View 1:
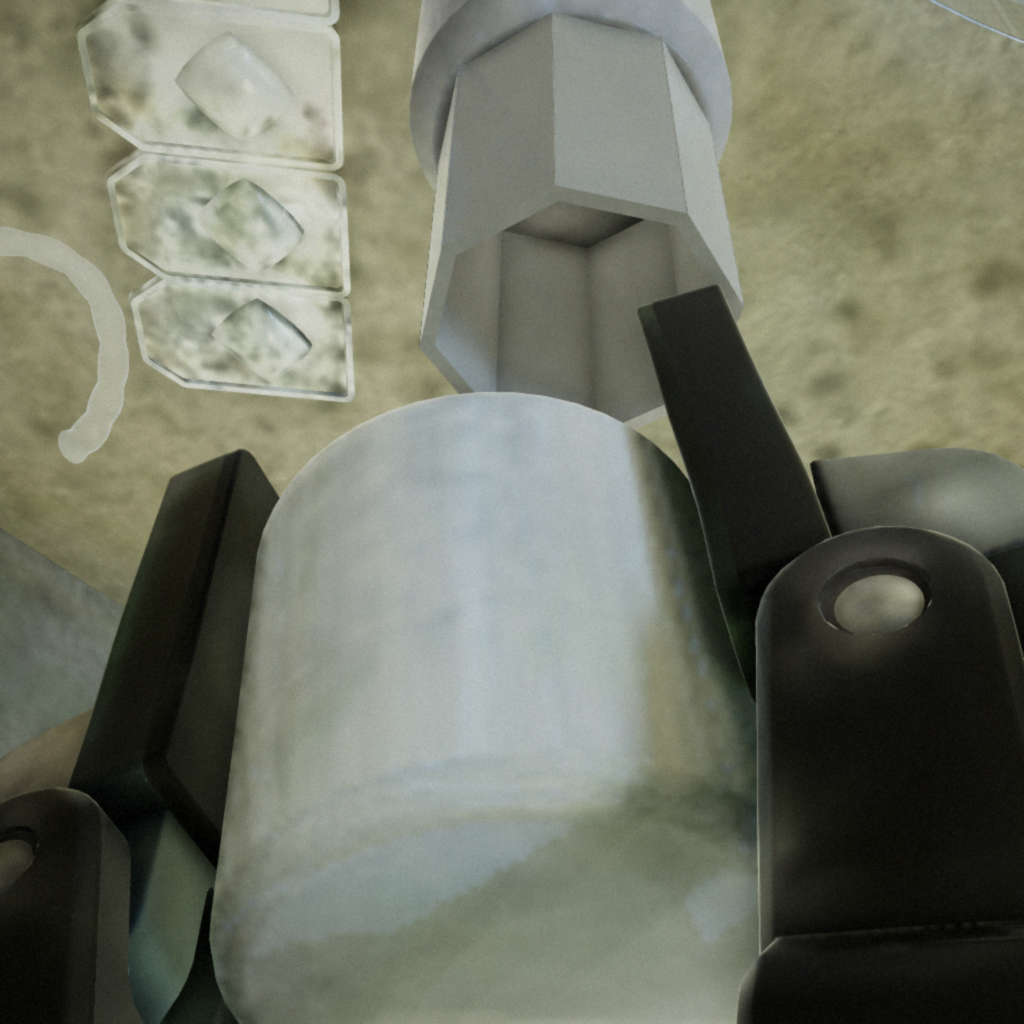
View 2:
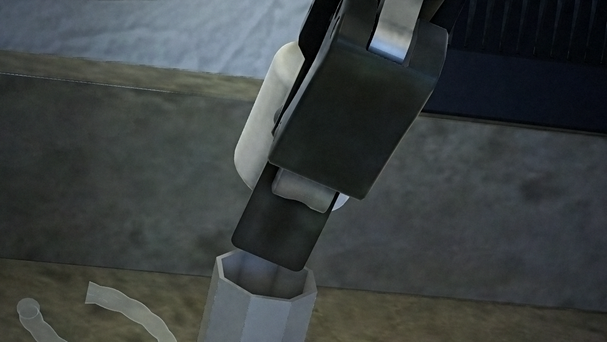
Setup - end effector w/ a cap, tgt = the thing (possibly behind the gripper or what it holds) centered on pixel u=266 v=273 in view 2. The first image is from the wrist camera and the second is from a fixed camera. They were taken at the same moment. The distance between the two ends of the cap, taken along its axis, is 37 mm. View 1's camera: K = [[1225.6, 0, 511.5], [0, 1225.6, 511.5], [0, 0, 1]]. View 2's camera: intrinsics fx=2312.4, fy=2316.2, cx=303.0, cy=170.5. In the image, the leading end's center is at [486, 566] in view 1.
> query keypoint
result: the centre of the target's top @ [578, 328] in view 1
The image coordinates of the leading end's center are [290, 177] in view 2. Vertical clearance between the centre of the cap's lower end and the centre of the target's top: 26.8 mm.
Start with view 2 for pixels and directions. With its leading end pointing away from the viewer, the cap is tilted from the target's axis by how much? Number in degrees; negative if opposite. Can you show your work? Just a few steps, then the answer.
Leading end at [290, 177]
10 mm back along its center line: [302, 149]
If it were straight, that would be at [298, 145]
The difference has a component of 1.8 px toward the viewer
At about 1.52 px/mm, that's 1.8 / 1.52 = 1.2 mm
Its back end leans asin(1.2 / 10) = 7° that way, so its leading end points away from the viewer
Answer: 7
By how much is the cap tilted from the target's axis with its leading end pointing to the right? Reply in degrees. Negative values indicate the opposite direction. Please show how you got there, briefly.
Leading end at [290, 177]
10 mm back along its center line: [302, 149]
If it were straight, that would be at [298, 145]
The difference has a component of 4.9 px to the right
At about 3.62 px/mm, that's 4.9 / 3.62 = 1.4 mm
Its back end leans asin(1.4 / 10) = 8° that way, so its leading end points to the left
Answer: -8
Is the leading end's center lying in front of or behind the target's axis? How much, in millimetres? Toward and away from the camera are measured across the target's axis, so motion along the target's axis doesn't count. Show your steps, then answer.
View 2: leading end at [290, 177], target at [266, 273]
View 1: leading end at [486, 566], target at [578, 328]
Let g be the gap along the axis, d the offset away from view 2's camera, and s the offset to the right in view 2
s ≈ 0.0 mm
In view 2 it looks 27.5 mm out along the axis: 0.88 g + 0.47 d = 27.5
In view 1 it looks -7.9 mm across the axis (right is positive): -0.96 d - 0.28 s = -7.9
Solving: g = 26.9 mm, d = 8.2 mm
Answer: behind, 8.2 mm
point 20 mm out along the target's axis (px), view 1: [583, 481]
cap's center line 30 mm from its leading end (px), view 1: [504, 886]
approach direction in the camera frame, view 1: [0.02, -0.73, 0.69]
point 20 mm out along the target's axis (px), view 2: [281, 211]
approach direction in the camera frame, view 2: [-0.22, 0.88, 0.43]
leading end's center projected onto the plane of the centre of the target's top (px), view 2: [270, 260]
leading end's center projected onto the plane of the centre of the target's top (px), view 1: [495, 350]
